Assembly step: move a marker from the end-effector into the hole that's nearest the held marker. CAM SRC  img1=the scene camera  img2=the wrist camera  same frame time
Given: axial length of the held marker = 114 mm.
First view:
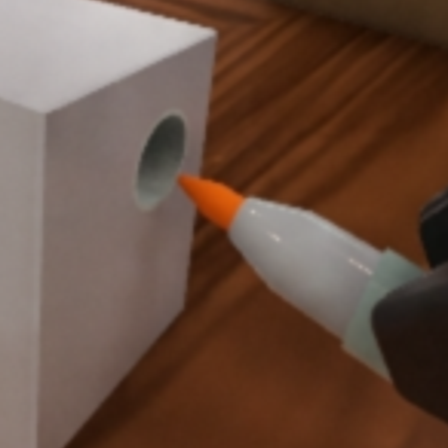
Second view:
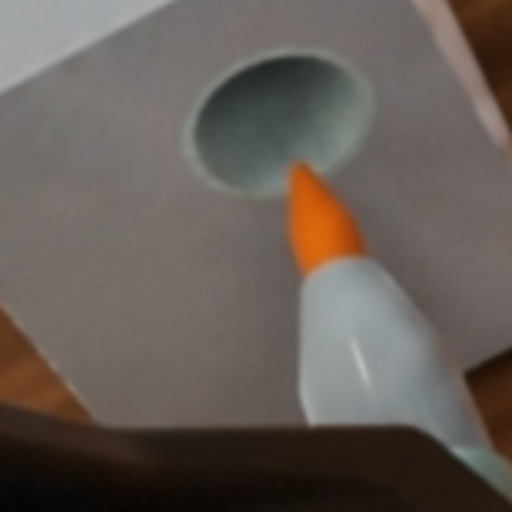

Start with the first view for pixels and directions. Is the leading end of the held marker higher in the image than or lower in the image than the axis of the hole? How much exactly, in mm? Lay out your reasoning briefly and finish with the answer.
Leading end at [177, 176], hole at [162, 159]
Gap along the axis ≈ 2.4 mm
Pushed straight in, it lands at [161, 170]
Its miss has a component of 10.5 px down in the image
Scale that way ≈ 7.91 px/mm
Offset = 10.5 / 7.91 = 1.3 mm
=> 1.3 mm lower

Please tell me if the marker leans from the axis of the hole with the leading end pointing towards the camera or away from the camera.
Towards

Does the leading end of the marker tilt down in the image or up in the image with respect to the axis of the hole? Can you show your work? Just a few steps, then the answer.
Leading end at [177, 176]
20 mm back along its center line: [317, 267]
If it were straight, that would be at [330, 234]
The difference has a component of 36.1 px down in the image
At about 8.96 px/mm, that's 36.1 / 8.96 = 4.0 mm
Its tail end leans asin(4.0 / 20) = 12° that way, so its leading end points up in the image
=> Up

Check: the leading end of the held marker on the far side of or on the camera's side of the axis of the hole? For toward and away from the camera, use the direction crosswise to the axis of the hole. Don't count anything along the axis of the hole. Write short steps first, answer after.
The first view: leading end at [177, 176], hole at [162, 159]
The second view: leading end at [297, 162], hole at [279, 124]
Let g be the gap along the axis, d the offset away from the first view's camera, and s the offset downward in the first view
s ≈ 1.3 mm
In the first view it looks 2.5 mm out along the axis: 0.91 g + 0.42 d = 2.5
In the second view it looks 0.2 mm across the axis (right is positive): 0.92 d - 0.4 s = 0.2
Solving: g = 2.4 mm, d = 0.8 mm
=> Far side
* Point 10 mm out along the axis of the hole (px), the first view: [233, 185]
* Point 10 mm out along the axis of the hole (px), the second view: [320, 228]
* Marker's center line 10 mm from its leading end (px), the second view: [343, 288]
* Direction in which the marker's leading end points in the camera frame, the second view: [-0.30, -0.72, 0.62]
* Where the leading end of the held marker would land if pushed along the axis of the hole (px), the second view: [287, 138]
